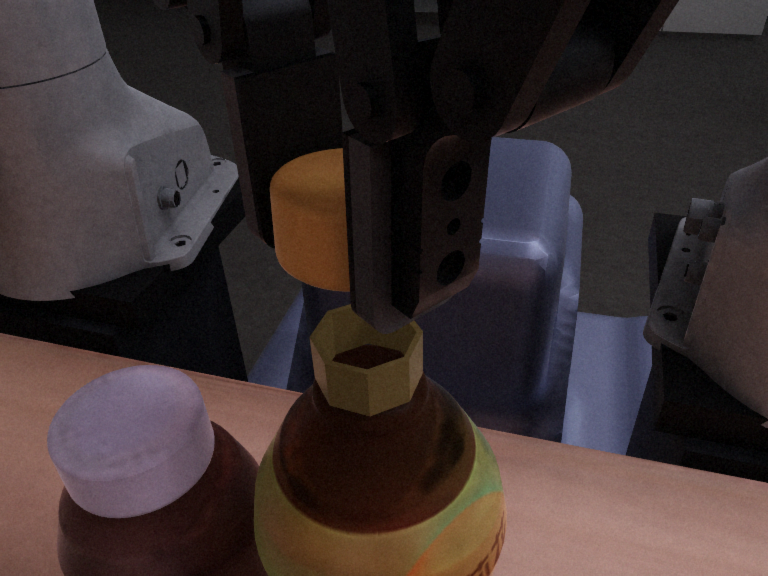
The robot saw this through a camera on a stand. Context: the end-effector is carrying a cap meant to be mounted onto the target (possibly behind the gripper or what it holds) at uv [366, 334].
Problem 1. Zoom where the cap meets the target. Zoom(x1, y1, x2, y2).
zoom(210, 150, 470, 410)
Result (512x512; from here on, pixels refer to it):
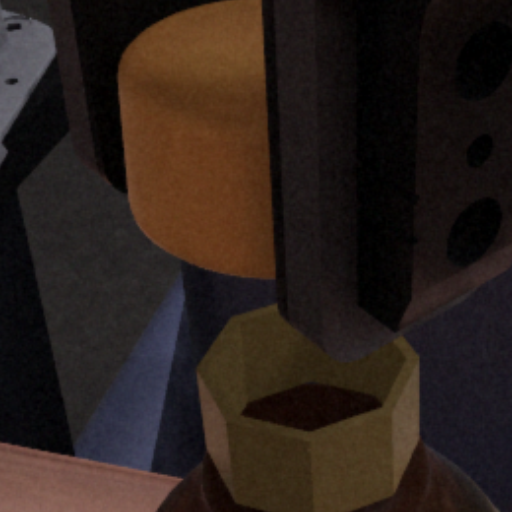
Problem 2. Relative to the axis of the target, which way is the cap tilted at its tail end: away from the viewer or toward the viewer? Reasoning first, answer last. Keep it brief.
If it were straight, the cap would be seen about 57° from end-on
It's seen about 58° from end-on
Its tail end leans 58 - 57 = 1° away from the viewer, so its lower end points toward the viewer
Final answer: away
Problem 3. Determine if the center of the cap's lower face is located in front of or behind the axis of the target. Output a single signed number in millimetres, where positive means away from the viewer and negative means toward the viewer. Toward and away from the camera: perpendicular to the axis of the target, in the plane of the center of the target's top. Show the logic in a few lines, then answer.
Lower end at (280, 198), target at (307, 362)
Gap along the axis ≈ 23.5 mm
Pushed straight on, it lands at (293, 369)
Its miss has a component of 5.4 px toward the viewer
Scale that way ≈ 5.71 px/mm
Offset = 5.4 / 5.71 = 0.9 mm
Final answer: -0.9
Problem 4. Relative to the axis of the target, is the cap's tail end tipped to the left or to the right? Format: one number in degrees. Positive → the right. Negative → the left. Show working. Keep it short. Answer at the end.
Lower end at (280, 198)
10 mm back along its center line: (278, 112)
If it were straight, that would be at (274, 113)
The difference has a component of 4.0 px to the right
At about 10.11 px/mm, that's 4.0 / 10.11 = 0.4 mm
Its tail end leans asin(0.4 / 10) = 2° that way, so its lower end points to the left
Final answer: 2
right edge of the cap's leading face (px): (429, 193)
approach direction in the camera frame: [0.03, 0.80, 0.60]
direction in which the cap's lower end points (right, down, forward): [-0.01, 0.82, 0.57]
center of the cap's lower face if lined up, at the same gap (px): (297, 192)
